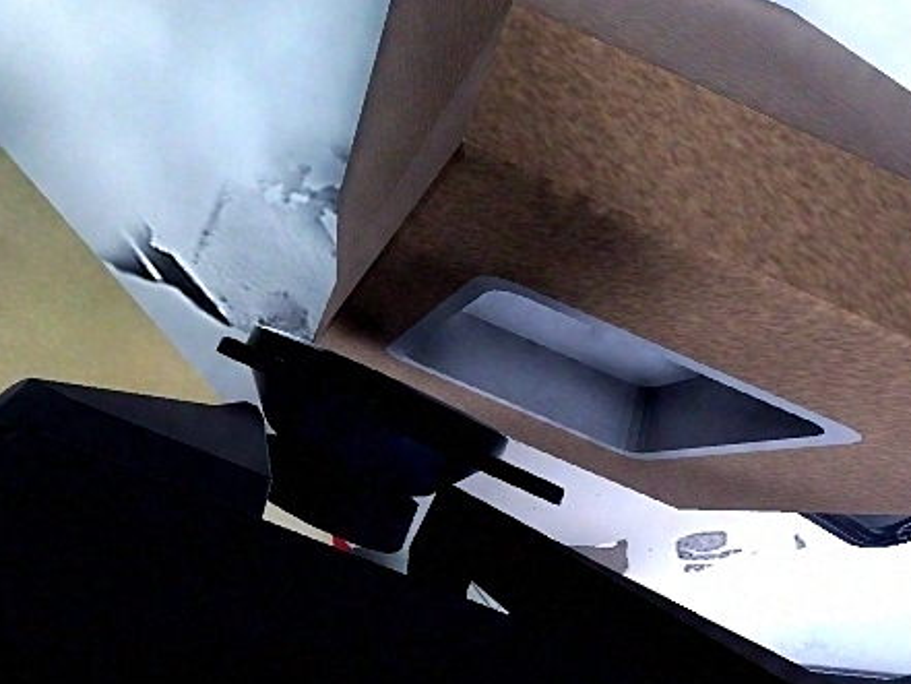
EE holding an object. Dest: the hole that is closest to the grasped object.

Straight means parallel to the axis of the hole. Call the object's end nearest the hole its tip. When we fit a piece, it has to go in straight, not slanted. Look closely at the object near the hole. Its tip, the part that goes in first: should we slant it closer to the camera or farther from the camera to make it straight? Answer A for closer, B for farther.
B
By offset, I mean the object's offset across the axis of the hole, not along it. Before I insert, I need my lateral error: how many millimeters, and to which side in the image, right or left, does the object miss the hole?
32.7 mm, left
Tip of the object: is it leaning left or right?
Right.
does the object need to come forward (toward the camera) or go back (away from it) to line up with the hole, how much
back, 7.3 mm
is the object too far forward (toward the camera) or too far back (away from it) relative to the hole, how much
too far forward, 7.3 mm
